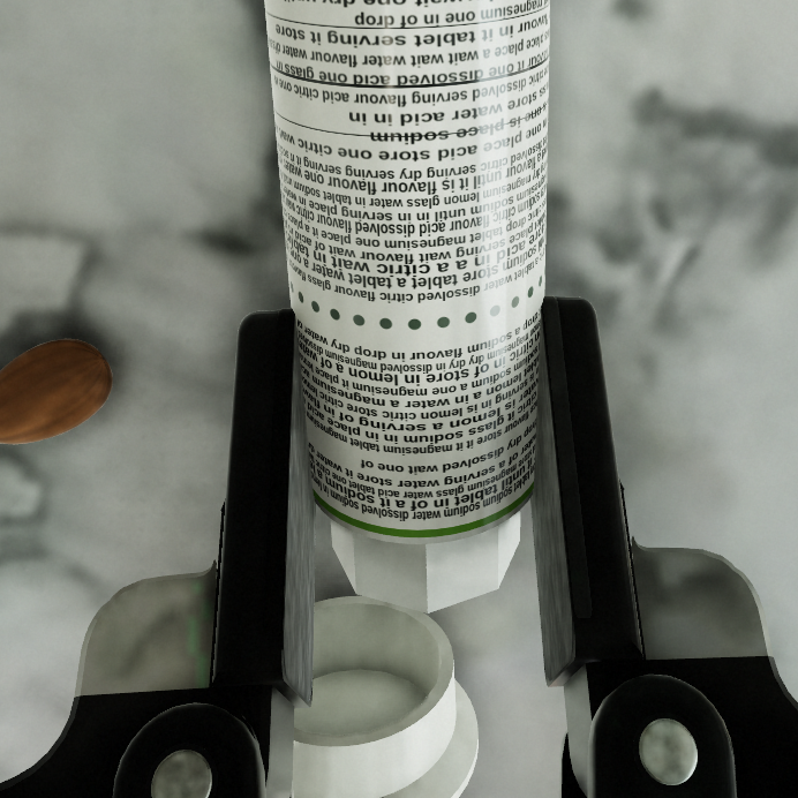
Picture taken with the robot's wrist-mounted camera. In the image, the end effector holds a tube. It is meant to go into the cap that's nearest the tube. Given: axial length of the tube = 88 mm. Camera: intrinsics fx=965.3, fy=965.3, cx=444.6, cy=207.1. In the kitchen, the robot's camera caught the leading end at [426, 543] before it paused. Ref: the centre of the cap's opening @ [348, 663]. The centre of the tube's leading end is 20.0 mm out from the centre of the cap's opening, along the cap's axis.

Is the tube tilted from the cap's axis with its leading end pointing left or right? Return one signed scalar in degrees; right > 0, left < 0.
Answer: +1
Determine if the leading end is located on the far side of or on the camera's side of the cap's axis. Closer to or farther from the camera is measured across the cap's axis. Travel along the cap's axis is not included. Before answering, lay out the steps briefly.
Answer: Leading end at [426, 543], cap at [348, 663]
Gap along the axis ≈ 20.0 mm
Pushed straight in, it lands at [429, 677]
Its miss has a component of 20.1 px towards the camera
Scale that way ≈ 5.3 px/mm
Offset = 20.1 / 5.3 = 3.8 mm
So: Camera's side
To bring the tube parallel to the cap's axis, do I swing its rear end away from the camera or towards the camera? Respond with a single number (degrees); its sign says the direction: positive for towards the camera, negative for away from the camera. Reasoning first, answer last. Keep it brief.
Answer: If it were straight, the tube would be seen about 56° from end-on
It's seen about 50° from end-on
Its rear end leans 56 - 50 = 6° towards the camera, so its leading end points away from the camera
So: -6
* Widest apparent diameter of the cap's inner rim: 187 px
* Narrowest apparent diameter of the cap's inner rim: 130 px
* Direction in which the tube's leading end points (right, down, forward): [0.02, 0.93, 0.36]
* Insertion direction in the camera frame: [0.02, 0.97, 0.25]
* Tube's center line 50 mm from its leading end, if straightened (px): [416, 158]
